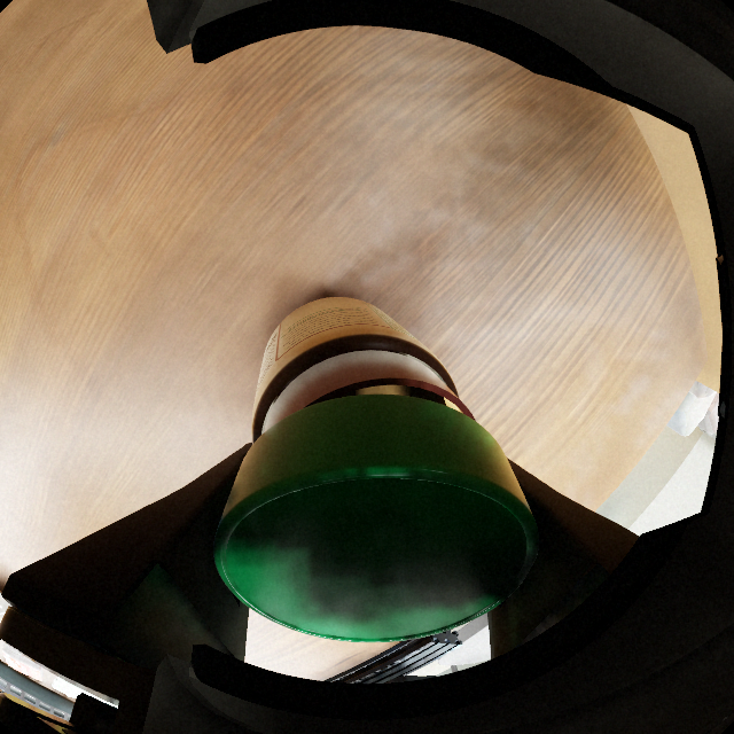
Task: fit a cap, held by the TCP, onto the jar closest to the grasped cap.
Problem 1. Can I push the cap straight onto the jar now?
Not yet. Tilt the cap's back end 11.8° to the right, pivoting on its leading end. Shift the cap 3.4 mm to the right and 2.0 mm toward the viewer. Then push it straight on.
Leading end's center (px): (375, 515)
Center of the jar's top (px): (378, 483)
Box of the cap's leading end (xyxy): [237, 393, 511, 584]
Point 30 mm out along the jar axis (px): (415, 577)
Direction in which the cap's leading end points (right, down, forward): [-0.01, -0.41, 0.91]
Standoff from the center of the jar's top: 8.5 mm
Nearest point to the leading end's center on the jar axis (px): (387, 505)
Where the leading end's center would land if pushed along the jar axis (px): (367, 492)
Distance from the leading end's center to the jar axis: 4.0 mm
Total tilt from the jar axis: 11.9°
